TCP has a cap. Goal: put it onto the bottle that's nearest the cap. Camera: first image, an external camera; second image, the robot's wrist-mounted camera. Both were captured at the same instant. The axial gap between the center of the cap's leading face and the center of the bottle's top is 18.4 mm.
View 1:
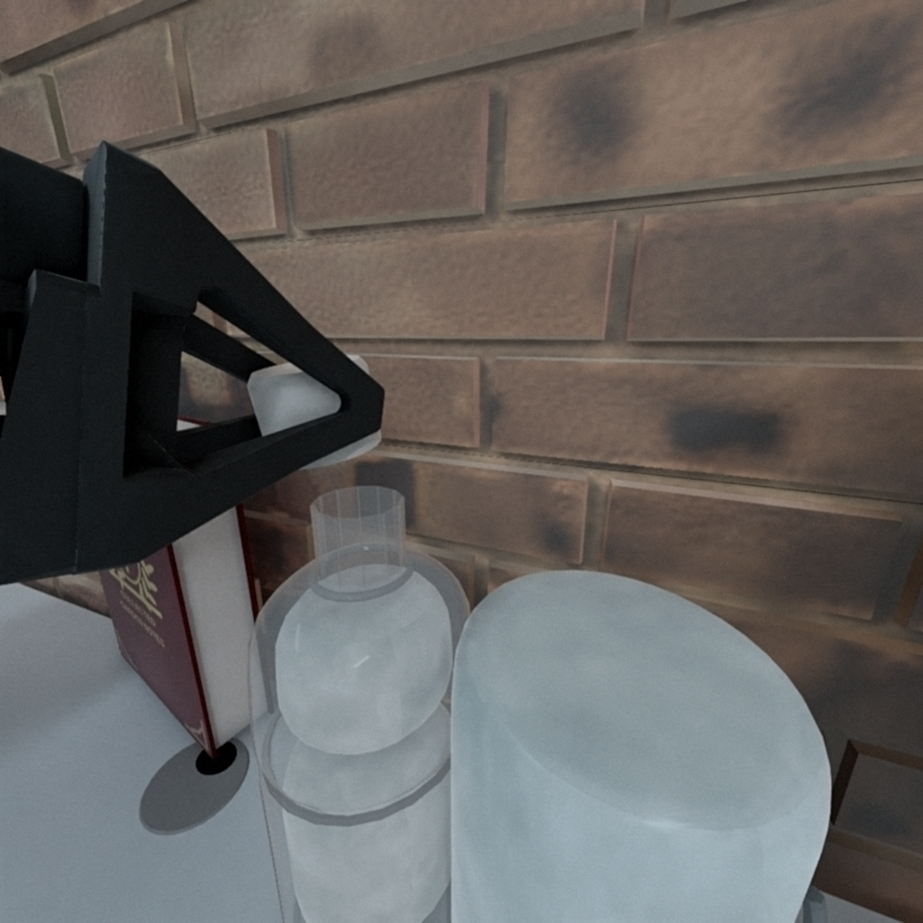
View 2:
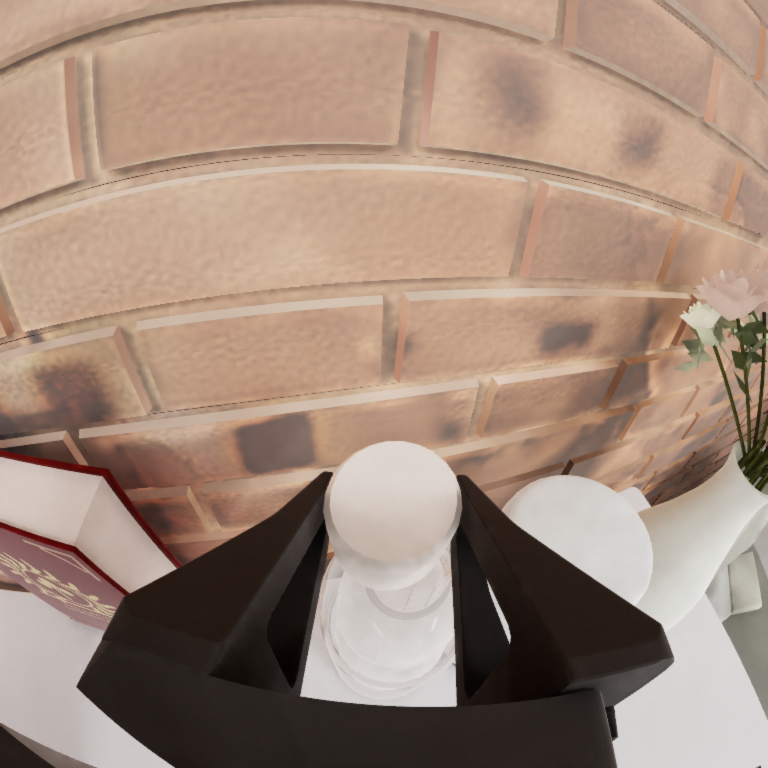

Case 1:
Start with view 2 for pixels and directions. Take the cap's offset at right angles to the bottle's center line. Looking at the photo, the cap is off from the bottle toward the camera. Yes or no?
Yes

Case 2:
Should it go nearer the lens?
No

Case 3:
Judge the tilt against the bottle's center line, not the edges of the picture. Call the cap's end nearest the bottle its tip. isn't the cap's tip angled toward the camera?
no
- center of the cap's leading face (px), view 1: x=328, y=447
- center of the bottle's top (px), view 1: x=358, y=501
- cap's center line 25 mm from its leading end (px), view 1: x=309, y=377
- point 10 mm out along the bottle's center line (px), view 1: x=356, y=474
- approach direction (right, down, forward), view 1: [-0.01, 0.96, 0.28]
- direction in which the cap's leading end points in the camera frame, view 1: [0.12, 0.91, 0.39]
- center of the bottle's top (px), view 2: x=416, y=550
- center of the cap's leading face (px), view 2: x=389, y=533
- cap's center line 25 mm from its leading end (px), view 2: x=392, y=504
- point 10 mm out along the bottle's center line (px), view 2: x=420, y=538
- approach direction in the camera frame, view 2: [-0.06, 0.76, 0.64]
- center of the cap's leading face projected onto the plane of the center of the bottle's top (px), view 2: x=385, y=556
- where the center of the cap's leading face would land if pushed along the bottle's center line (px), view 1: x=332, y=496
